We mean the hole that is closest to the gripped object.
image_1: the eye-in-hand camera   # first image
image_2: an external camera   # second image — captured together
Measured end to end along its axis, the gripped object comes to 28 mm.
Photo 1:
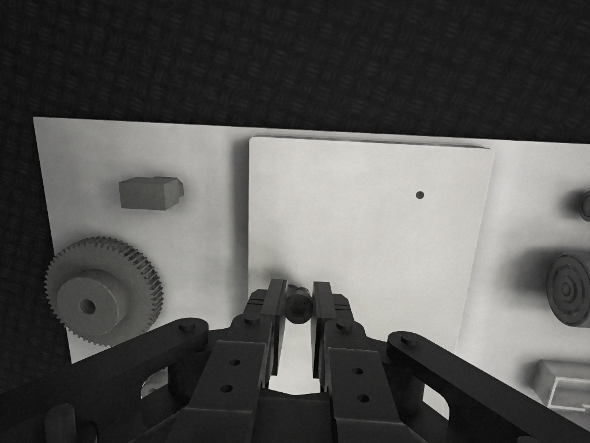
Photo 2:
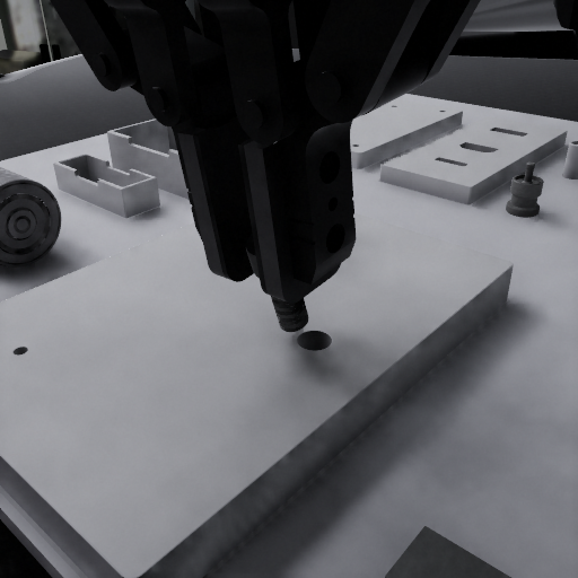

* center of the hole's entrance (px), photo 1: (290, 292)
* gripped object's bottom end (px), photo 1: (302, 295)
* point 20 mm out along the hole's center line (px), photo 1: (286, 314)
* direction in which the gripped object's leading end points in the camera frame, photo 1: [0.07, -0.01, 1.00]
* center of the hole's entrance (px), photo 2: (314, 340)
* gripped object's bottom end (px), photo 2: (294, 322)
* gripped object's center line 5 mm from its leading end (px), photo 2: (290, 308)
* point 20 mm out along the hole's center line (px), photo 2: (315, 273)
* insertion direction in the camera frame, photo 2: [0.01, 0.87, 0.50]
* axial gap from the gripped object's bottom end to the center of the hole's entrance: 4.0 mm
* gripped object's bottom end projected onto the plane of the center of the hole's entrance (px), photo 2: (294, 334)
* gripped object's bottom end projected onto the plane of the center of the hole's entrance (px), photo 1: (302, 291)
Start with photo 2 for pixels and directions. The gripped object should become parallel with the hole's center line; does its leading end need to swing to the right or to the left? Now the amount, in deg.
left, 11 deg
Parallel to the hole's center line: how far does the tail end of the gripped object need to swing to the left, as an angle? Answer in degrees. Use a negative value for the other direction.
-11
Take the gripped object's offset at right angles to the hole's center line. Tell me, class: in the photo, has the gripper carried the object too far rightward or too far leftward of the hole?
It has carried it too far leftward.
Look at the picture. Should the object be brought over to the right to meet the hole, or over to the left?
right
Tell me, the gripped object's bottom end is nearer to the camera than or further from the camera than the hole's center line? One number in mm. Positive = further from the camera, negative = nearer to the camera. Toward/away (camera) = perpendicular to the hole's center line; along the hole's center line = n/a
2.6
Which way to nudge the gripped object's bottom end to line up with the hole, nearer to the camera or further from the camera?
nearer
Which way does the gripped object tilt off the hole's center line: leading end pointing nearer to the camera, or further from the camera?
further
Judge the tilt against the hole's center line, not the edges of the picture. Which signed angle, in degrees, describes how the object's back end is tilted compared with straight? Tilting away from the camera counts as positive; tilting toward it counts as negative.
-12°
